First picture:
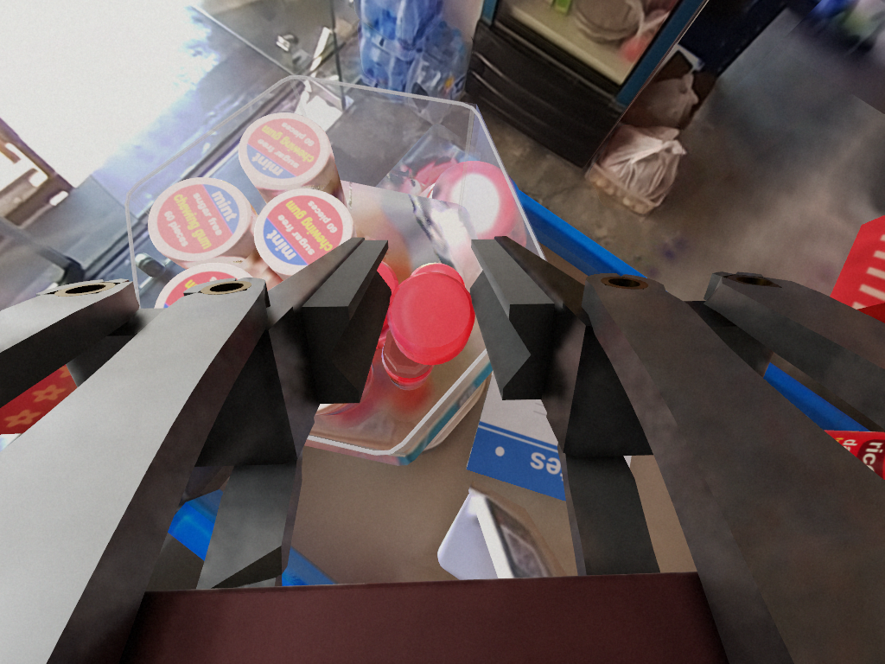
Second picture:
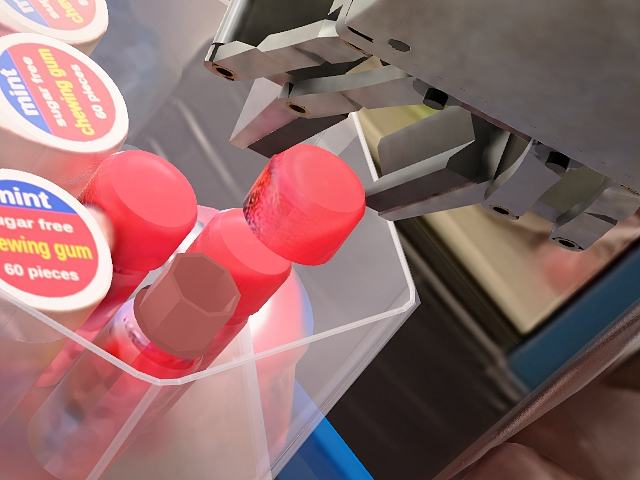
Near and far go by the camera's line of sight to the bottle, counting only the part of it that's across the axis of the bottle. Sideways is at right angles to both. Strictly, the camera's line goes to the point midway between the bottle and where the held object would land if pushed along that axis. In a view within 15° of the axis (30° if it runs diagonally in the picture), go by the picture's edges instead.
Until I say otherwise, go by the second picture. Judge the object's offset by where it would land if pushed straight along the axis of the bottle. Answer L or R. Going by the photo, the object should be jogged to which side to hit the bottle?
L

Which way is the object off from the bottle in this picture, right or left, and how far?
Right, 7.3 mm

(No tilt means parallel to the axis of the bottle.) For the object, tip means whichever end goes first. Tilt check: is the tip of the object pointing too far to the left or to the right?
right

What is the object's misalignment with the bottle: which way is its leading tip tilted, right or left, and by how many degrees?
Right, 4 degrees

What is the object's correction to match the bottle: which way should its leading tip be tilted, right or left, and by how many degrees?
Left, 4 degrees
